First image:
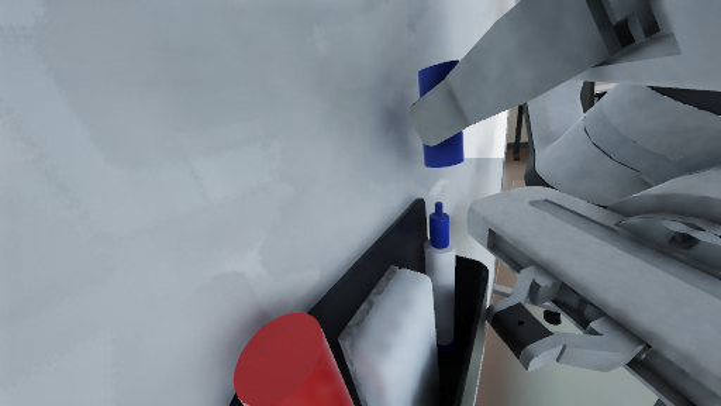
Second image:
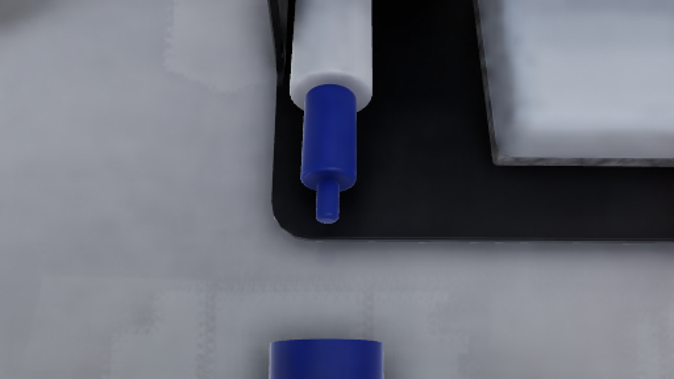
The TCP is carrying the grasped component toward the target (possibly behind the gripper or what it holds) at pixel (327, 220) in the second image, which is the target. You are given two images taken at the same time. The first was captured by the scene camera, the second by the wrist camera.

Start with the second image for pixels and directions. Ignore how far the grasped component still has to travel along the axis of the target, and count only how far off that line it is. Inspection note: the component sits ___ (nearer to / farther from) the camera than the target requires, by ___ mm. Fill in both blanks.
Nearer to, 3 mm
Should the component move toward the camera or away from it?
away
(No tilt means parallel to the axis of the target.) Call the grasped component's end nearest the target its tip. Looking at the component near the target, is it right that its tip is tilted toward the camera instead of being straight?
Yes
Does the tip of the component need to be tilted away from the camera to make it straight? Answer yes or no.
yes
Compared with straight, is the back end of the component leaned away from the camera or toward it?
Away from the camera
